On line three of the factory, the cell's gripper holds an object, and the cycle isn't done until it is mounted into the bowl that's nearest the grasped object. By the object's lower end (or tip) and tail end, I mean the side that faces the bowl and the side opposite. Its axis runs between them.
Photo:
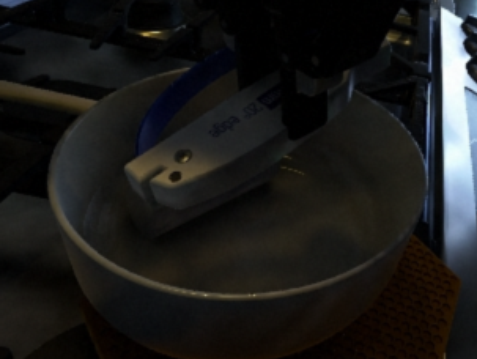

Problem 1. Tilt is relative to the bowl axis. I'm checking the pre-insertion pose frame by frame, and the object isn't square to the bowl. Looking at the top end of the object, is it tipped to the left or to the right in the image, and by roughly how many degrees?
To the left, about 9°
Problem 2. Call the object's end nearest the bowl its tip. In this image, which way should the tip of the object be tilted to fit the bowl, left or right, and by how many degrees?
Left, 9 degrees
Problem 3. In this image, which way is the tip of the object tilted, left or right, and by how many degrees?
Right, 9 degrees
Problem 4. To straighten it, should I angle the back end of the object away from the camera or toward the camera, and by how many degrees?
Away from the camera, 15 degrees
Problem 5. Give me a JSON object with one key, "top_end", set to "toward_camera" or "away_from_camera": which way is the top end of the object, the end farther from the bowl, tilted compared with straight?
{"top_end": "toward_camera"}
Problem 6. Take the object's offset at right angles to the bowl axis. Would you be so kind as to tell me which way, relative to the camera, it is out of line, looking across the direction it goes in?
Away from the camera
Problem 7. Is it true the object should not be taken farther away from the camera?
Yes
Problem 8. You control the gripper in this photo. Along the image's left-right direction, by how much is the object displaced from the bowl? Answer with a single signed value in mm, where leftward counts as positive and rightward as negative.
-3.2 mm
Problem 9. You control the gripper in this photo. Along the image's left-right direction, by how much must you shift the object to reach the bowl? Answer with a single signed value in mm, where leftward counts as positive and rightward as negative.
+3.2 mm
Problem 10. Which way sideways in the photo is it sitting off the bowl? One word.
right
